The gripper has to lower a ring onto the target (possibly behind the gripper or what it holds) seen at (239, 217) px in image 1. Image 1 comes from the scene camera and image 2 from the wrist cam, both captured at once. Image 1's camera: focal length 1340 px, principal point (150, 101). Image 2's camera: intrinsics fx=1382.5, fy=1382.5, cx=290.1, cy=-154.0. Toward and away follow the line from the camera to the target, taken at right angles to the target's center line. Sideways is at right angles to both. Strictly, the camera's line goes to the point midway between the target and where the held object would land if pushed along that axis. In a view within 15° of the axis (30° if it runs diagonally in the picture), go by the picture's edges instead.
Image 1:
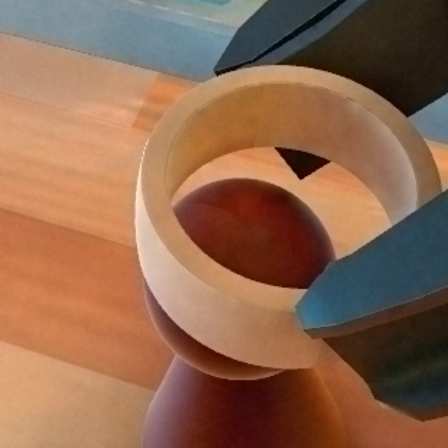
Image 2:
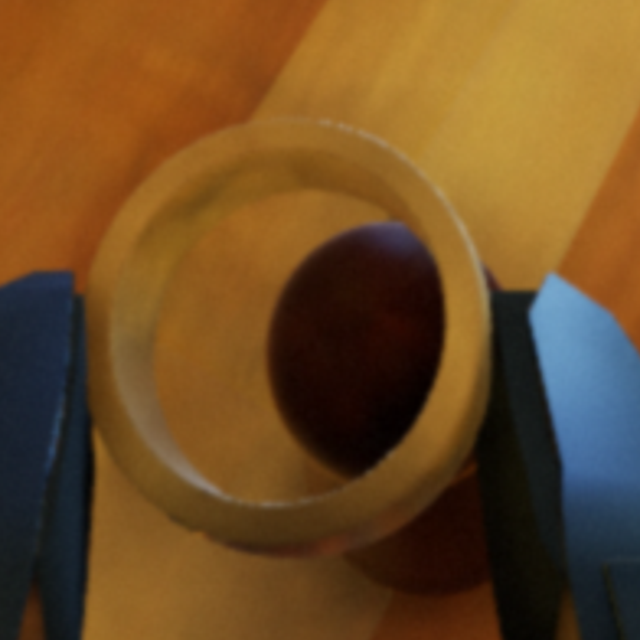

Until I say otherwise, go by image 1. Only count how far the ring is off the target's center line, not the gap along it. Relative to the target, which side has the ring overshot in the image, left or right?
Right

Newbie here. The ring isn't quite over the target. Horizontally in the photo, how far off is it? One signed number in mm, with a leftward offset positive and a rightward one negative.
-5.8 mm

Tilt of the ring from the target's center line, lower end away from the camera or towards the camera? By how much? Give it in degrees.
1° away

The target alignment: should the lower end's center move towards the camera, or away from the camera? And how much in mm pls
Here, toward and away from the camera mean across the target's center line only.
6.7 mm away

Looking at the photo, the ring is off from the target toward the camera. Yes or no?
Yes

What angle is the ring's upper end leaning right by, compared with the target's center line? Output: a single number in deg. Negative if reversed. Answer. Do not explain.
6

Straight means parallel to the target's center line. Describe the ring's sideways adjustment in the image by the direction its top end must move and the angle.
Left, 6°
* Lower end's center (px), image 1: (279, 241)
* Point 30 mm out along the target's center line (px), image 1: (236, 84)
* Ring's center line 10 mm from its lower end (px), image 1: (287, 202)
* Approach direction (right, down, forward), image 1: [0.06, 0.65, 0.76]
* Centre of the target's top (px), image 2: (379, 313)
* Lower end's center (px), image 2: (304, 345)
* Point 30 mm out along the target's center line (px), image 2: (346, 217)
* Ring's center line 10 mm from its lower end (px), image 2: (285, 326)
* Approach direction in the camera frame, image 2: [0.15, 0.57, 0.81]
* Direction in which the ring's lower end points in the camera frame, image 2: [0.20, 0.49, 0.85]
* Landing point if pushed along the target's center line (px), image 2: (309, 354)
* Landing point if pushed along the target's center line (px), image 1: (278, 255)

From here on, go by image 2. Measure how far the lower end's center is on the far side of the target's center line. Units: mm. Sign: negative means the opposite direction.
-0.8

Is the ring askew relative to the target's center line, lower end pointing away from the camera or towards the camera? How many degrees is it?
4° away

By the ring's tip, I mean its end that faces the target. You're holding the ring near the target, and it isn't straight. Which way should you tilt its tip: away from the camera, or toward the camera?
toward
